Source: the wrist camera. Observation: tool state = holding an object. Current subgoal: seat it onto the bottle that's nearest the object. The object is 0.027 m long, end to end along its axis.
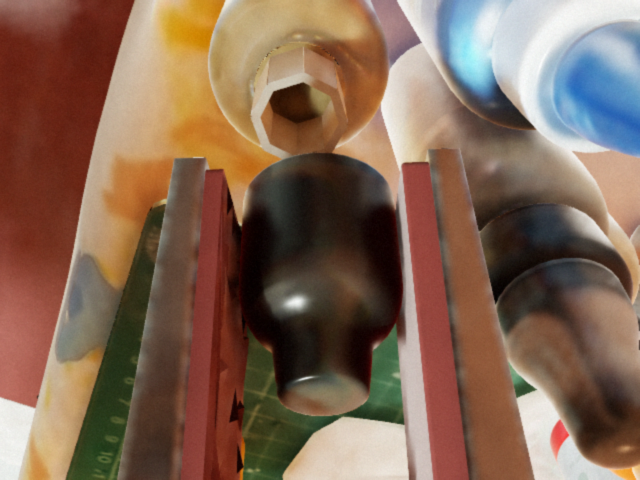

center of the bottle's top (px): [299, 120]
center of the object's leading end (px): [318, 204]
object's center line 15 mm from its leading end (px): [321, 301]
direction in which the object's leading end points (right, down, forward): [-0.02, -0.78, 0.62]
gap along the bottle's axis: 0.0208 m
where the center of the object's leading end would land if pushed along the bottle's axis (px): [314, 141]

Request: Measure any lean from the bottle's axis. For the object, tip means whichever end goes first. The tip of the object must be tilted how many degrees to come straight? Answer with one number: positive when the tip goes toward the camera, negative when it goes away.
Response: -20°

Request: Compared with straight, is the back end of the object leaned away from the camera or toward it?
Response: Away from the camera

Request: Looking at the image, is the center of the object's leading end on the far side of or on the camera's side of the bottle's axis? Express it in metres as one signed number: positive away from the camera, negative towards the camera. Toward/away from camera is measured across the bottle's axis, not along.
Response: +0.0036

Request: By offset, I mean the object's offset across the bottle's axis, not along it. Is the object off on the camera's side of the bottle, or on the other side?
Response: the other side
